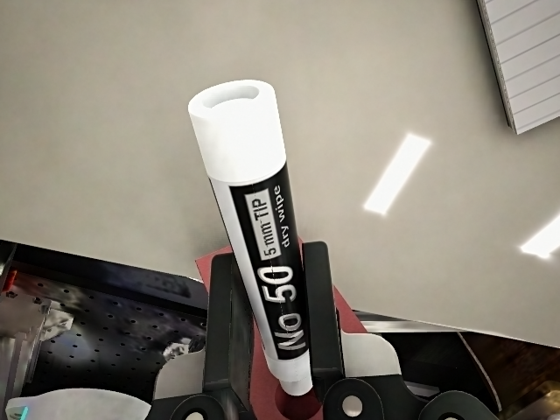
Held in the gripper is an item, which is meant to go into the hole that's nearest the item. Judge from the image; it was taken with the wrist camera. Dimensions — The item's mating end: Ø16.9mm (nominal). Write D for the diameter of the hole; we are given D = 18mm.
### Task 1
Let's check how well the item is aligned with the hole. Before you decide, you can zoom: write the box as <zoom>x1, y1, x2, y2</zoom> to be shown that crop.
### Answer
<zoom>200, 190, 430, 420</zoom>
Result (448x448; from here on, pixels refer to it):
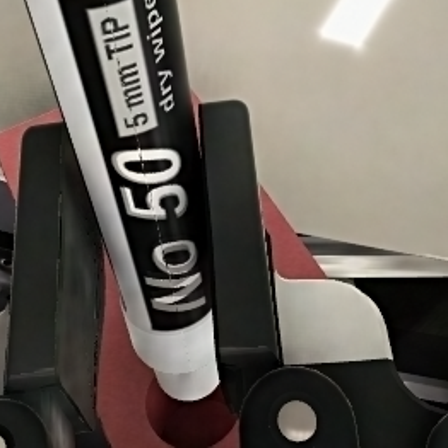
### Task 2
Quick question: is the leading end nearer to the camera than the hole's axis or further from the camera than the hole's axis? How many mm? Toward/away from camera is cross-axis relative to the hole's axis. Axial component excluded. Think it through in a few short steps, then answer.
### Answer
Leading end at (189, 369), hole at (192, 400)
Gap along the axis ≈ 10.5 mm
Pushed straight in, it lands at (196, 396)
Its miss has a component of 2.7 px further from the camera
Scale that way ≈ 5.19 px/mm
Offset = 2.7 / 5.19 = 0.5 mm
=> further, 0.5 mm
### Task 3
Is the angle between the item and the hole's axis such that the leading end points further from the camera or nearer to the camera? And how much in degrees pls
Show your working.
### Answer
If it were straight, the item would be seen about 28° from end-on
It's seen about 32° from end-on
Its back end leans 32 - 28 = 4° further from the camera, so its leading end points nearer to the camera
=> nearer, 4 degrees
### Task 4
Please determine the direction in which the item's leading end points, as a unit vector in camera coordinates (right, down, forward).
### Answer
[0.15, 0.79, 0.59]
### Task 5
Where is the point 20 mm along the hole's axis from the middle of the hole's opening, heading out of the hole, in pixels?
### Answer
(178, 346)
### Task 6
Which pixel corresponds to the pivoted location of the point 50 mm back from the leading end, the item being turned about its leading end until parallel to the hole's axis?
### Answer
(145, 194)
